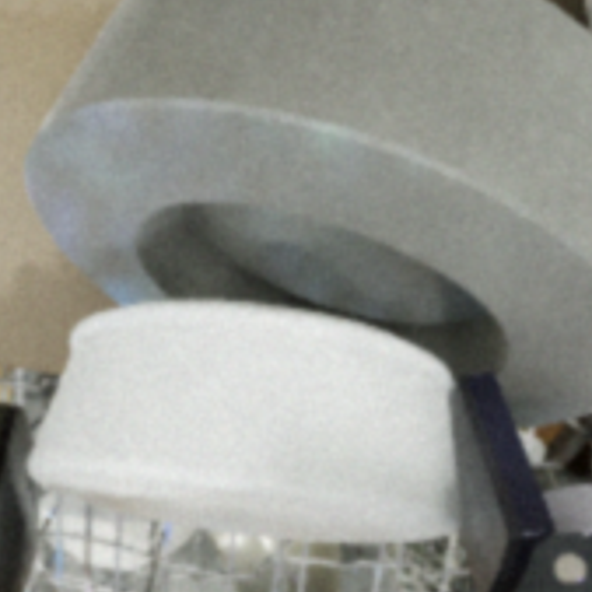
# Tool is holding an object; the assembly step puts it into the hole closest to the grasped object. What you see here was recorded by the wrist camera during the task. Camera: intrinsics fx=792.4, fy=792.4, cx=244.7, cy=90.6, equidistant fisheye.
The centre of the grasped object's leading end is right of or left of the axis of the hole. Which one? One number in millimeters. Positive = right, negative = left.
-6
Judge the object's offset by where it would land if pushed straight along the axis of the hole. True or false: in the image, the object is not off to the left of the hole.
False
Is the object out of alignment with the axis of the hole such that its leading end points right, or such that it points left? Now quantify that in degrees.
13.3° left
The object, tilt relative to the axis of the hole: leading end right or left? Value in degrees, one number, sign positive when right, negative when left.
-13.3
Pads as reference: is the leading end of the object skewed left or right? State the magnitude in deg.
10.2° right
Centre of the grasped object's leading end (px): [261, 365]
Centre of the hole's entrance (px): [314, 314]
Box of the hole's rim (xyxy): [134, 203, 507, 392]
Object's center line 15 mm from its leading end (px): [250, 445]
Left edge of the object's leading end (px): [81, 334]
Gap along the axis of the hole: 13 mm
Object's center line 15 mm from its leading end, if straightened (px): [231, 440]
